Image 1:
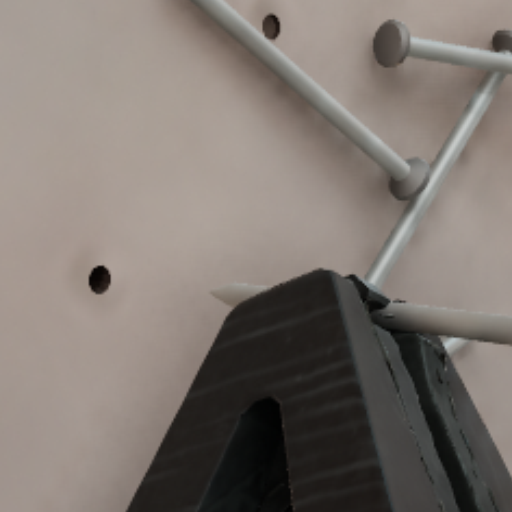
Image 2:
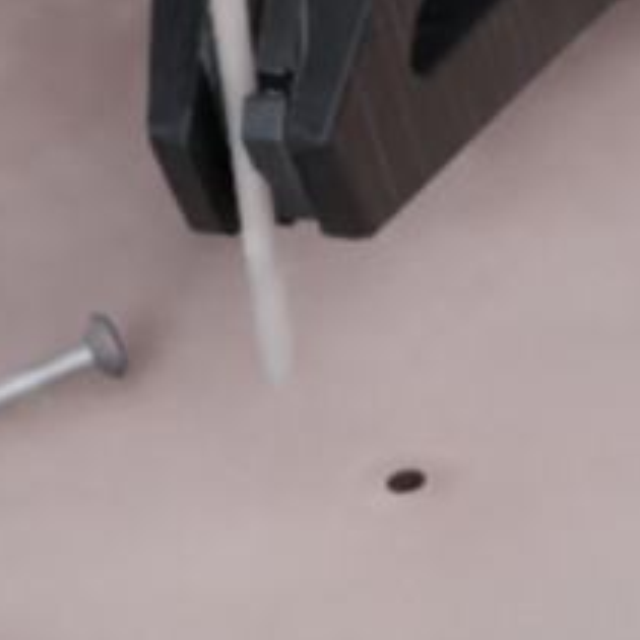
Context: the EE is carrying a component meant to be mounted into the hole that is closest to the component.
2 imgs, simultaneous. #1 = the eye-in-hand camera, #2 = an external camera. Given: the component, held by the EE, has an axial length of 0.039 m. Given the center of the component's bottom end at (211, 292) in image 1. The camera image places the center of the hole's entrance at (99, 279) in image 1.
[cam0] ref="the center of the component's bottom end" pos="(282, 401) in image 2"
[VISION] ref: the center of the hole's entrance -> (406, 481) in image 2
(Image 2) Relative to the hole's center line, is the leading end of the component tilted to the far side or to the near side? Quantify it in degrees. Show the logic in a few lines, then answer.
If it were straight, the component would be seen about 58° from end-on
It's seen about 57° from end-on
Its tail end leans 58 - 57 = 1° to the near side, so its leading end points to the far side
So: far side, 1°

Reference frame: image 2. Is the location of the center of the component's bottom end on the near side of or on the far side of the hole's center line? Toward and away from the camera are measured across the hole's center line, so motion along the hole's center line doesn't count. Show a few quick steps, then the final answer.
Image 2: leading end at (282, 401), hole at (406, 481)
Image 1: leading end at (211, 292), hole at (99, 279)
Let g be the gap along the axis, d the offset away from image 2's camera, and s the offset to the right in image 2
s ≈ -6.3 mm
In image 2 it looks 6.3 mm out along the axis: 0.83 g + 0.56 d + 0.01 s = 6.3
In image 1 it looks -0.1 mm across the axis (down is positive): 0.98 d + 0.17 s = -0.1
Solving: g = 7.0 mm, d = 1.0 mm
So: far side

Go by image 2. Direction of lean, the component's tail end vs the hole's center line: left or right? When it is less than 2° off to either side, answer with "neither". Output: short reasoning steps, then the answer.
Leading end at (282, 401)
20 mm back along its center line: (243, 110)
If it were straight, that would be at (214, 114)
The difference has a component of 28.5 px right
At about 17.34 px/mm, that's 28.5 / 17.34 = 1.6 mm
Its tail end leans asin(1.6 / 20) = 5° that way, so its leading end points left
So: right

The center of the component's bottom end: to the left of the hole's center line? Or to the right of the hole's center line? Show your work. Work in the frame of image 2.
Leading end at (282, 401), hole at (406, 481)
Gap along the axis ≈ 7.1 mm
Pushed straight in, it lands at (304, 494)
Its miss has a component of 101.9 px left
Scale that way ≈ 16.12 px/mm
Offset = 101.9 / 16.12 = 6.3 mm
So: left
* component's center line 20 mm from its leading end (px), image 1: (379, 313)
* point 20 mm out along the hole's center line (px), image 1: (268, 299)
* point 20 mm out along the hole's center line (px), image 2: (346, 204)
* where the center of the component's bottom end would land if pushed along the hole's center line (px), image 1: (155, 285)
